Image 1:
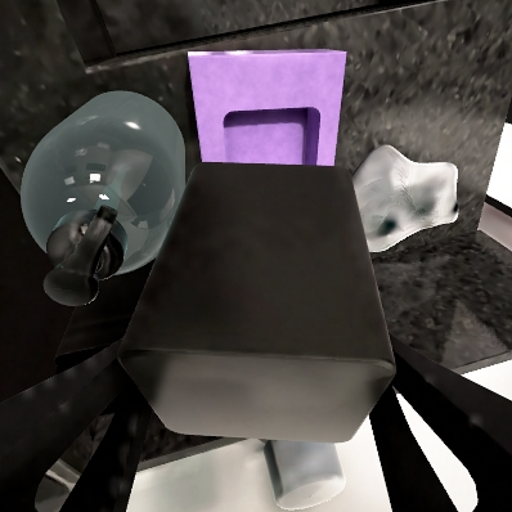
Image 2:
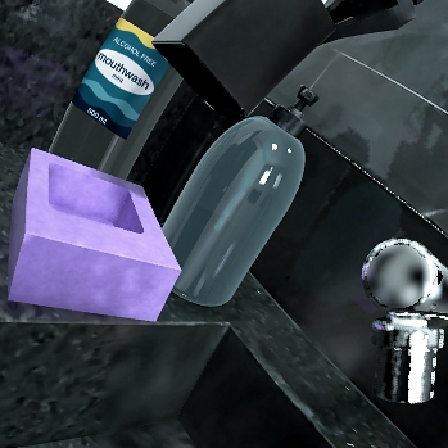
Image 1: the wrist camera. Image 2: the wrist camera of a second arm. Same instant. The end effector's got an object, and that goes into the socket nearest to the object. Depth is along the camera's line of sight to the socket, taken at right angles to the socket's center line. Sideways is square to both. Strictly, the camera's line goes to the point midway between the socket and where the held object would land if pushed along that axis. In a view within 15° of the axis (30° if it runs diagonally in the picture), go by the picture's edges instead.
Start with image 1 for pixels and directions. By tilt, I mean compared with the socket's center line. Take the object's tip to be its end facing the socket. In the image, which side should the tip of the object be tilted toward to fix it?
Left
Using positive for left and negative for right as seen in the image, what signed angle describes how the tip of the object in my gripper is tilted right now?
-18°
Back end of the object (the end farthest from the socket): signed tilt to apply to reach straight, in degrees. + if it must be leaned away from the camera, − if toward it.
-3°
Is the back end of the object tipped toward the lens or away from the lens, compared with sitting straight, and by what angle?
Away from the lens, 3°
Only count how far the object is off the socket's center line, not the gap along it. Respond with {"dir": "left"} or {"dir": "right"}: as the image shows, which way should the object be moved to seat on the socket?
{"dir": "right"}
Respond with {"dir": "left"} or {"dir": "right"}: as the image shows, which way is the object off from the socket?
{"dir": "left"}
